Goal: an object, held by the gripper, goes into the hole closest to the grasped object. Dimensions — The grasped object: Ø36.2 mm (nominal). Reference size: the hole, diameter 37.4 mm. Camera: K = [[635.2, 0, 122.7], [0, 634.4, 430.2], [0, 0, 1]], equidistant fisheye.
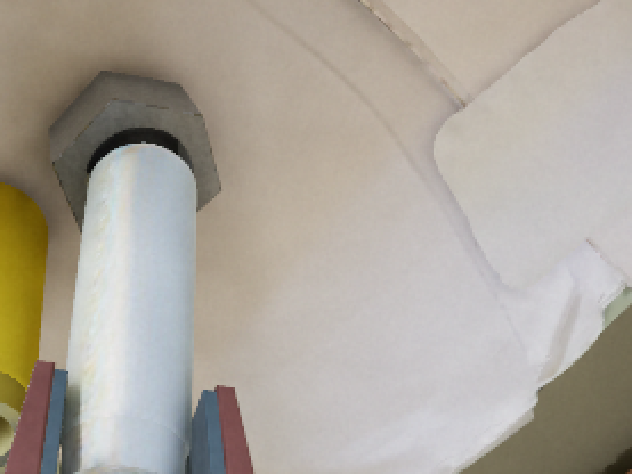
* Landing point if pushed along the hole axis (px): (140, 178)
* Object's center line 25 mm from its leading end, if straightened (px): (155, 219)
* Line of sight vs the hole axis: 27°
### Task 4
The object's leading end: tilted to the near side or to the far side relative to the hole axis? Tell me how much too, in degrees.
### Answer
4° to the near side
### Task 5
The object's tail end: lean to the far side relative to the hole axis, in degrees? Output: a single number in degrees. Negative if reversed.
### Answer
4
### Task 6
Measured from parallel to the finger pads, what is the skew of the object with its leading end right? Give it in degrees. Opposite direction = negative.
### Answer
1
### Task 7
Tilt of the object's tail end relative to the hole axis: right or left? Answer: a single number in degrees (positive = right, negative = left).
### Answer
-13
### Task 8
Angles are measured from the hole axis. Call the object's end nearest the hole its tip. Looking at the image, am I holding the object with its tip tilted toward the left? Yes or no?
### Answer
No
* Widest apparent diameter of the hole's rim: 108 px
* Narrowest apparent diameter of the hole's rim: 95 px
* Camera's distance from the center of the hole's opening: 22.5 cm
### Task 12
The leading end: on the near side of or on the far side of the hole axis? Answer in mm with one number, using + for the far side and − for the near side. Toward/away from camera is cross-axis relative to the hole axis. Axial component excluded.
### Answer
0.8
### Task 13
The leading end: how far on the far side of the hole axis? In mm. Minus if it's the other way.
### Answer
0.8
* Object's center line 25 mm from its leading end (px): (139, 228)
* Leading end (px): (142, 184)
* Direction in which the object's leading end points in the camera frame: [0.06, -0.82, 0.56]
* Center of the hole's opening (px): (139, 176)
